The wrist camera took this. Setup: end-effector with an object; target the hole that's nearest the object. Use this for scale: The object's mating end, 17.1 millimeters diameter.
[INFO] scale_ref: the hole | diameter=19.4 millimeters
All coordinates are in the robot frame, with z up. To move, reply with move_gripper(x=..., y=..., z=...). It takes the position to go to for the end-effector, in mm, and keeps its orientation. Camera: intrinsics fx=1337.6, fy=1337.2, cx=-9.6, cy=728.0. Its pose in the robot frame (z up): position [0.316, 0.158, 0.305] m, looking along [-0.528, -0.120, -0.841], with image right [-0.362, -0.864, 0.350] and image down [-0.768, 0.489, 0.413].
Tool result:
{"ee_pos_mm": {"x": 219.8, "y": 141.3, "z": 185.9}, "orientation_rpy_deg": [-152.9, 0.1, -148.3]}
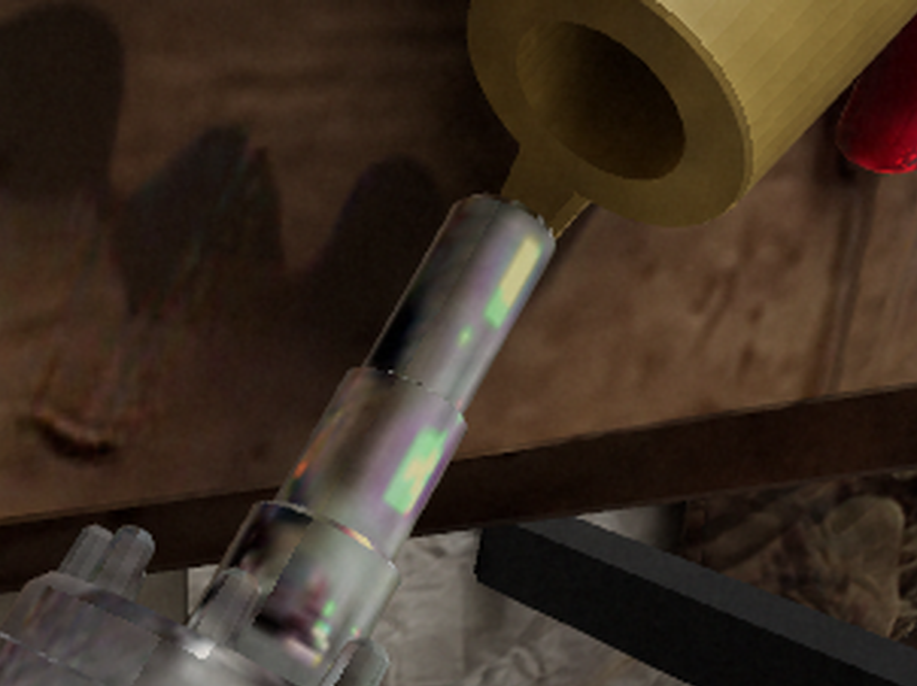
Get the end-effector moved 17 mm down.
move_gripper(x=219.8, y=141.3, z=168.9)
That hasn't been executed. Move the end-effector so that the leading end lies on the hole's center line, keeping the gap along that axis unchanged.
move_gripper(x=225.3, y=143.4, z=192.3)
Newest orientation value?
[-152.9, 0.1, -148.3]
